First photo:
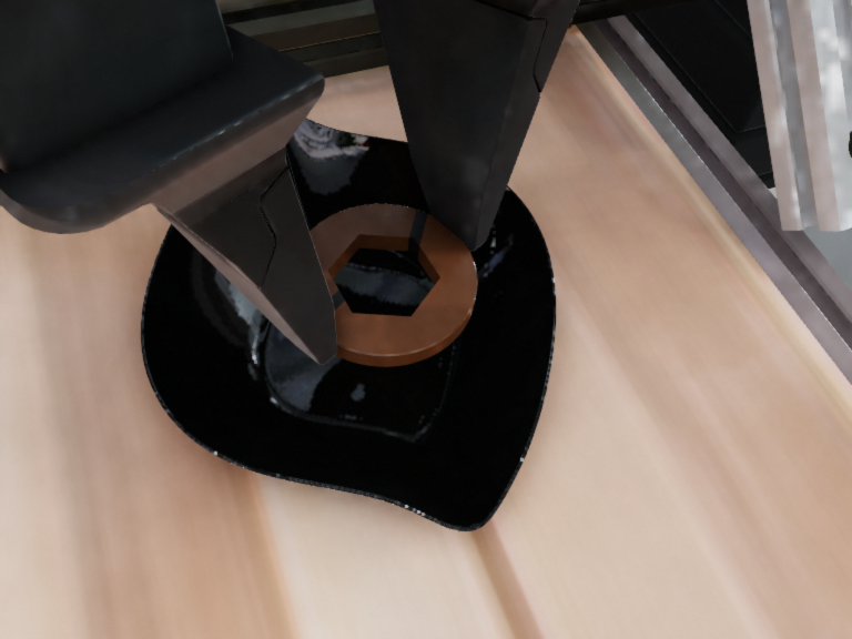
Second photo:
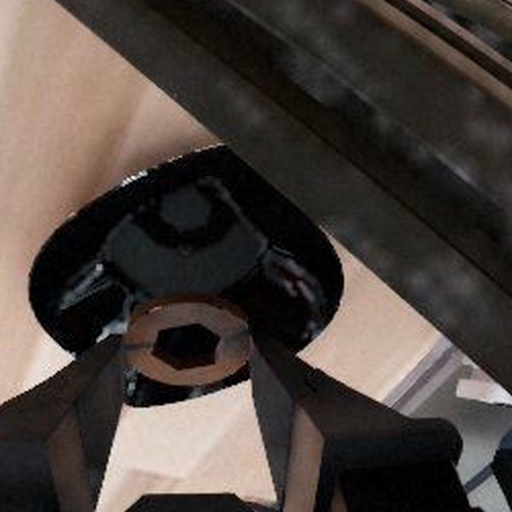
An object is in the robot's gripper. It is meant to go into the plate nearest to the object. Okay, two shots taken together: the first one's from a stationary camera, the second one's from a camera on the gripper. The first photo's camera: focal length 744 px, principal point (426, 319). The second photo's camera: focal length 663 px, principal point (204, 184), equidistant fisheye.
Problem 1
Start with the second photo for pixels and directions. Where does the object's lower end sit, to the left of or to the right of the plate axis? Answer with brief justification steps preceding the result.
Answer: Leading end at (187, 335), plate at (185, 300)
Gap along the axis ≈ 6.6 mm
Pushed straight in, it lands at (187, 318)
Its miss has a component of 2.1 px right
Scale that way ≈ 3.43 px/mm
Offset = 2.1 / 3.43 = 0.6 mm
So: right
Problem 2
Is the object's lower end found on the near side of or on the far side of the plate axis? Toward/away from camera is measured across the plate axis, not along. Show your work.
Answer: The second photo: leading end at (187, 335), plate at (185, 300)
The first photo: leading end at (383, 287), plate at (355, 284)
Let g be the gap along the axis, d the offset away from the second photo's camera, and s the offset to the right in the second photo
s ≈ 0.6 mm
In the second photo it looks 10.2 mm out along the axis: 0.72 g + 0.7 d = 10.2
In the first photo it looks -0.7 mm out along the axis: 0.58 g - 0.62 d + 0.53 s = -0.7
Solving: g = 6.6 mm, d = 7.8 mm
So: far side
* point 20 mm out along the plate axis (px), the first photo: (355, 223)
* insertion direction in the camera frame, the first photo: [-0.07, 0.54, 0.84]
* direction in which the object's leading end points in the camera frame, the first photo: [-0.08, 0.54, 0.84]
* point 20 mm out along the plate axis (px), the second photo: (185, 353)
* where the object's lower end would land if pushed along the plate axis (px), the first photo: (382, 306)
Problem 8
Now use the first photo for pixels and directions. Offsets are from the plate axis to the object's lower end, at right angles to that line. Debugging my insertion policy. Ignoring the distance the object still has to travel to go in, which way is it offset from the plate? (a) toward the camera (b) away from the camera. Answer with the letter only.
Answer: a
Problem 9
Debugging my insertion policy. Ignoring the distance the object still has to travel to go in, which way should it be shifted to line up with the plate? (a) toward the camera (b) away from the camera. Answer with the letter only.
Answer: b
